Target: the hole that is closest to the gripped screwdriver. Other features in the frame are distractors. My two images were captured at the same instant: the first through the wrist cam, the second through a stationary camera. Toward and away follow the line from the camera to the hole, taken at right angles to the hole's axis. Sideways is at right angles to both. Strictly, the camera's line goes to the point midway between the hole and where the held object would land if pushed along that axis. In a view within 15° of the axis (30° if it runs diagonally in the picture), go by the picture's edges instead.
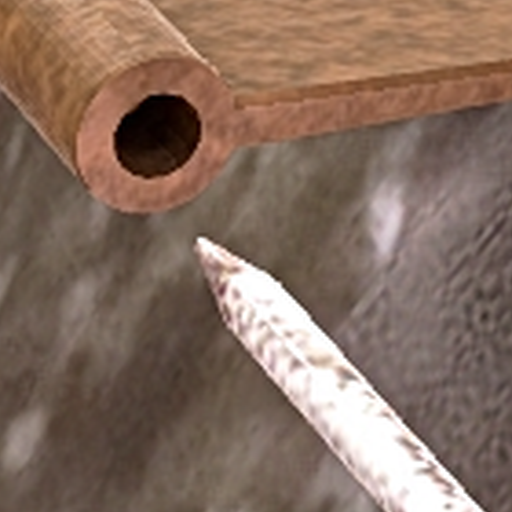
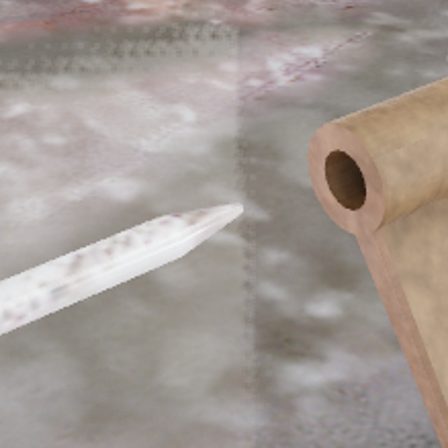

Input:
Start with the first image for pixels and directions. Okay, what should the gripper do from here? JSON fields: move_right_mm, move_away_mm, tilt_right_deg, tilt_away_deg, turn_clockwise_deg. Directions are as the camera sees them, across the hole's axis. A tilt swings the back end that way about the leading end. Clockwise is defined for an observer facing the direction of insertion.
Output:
{"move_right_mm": 3.1, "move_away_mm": -1.5, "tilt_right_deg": 1, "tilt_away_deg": -1, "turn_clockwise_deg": 0}
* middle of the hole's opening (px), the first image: (157, 136)
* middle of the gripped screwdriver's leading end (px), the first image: (202, 245)
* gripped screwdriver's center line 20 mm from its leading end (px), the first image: (317, 380)
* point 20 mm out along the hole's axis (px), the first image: (266, 254)
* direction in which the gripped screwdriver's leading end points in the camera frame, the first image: [-0.51, -0.52, 0.69]
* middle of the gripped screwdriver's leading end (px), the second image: (240, 207)
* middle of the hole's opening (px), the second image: (345, 180)
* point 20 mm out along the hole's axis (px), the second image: (199, 242)
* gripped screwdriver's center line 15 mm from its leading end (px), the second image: (121, 256)
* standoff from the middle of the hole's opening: 12.3 mm
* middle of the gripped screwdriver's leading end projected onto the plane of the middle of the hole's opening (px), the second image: (326, 172)
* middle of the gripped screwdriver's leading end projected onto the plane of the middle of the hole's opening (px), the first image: (138, 174)
